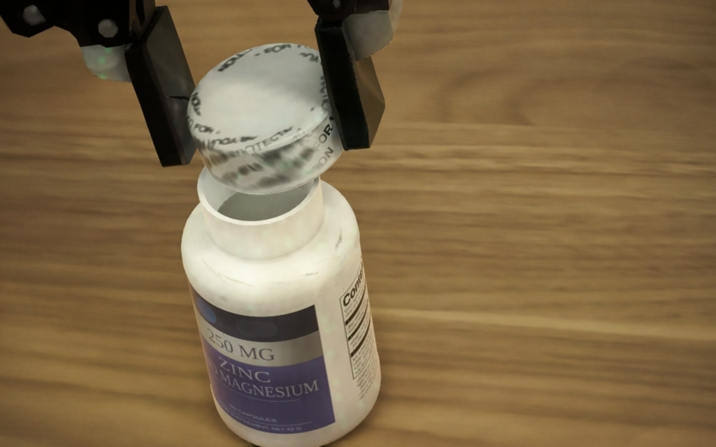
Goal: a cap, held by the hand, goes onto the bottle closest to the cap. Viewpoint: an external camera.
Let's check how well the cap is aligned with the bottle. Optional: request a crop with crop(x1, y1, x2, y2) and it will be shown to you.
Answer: crop(160, 20, 420, 280)
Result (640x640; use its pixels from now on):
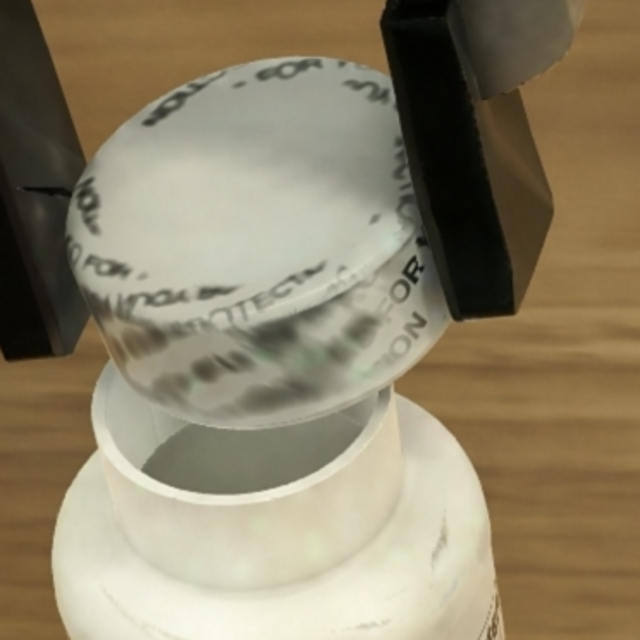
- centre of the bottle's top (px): (241, 395)
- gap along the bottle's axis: 4.0 mm
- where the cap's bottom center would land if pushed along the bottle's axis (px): (297, 329)
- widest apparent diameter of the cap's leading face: 377 px
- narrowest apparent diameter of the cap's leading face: 245 px
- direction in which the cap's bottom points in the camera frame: [0.26, 0.69, 0.68]

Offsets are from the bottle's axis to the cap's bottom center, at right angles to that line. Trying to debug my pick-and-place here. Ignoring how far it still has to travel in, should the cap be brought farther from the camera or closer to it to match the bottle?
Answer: Closer

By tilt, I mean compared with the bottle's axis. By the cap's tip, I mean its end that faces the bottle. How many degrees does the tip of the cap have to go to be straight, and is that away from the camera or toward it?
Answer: 3°, away from the camera

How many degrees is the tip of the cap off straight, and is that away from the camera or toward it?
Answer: 3°, toward the camera
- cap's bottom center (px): (293, 301)
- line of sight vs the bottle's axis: 46 degrees
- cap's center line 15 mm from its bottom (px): (251, 197)
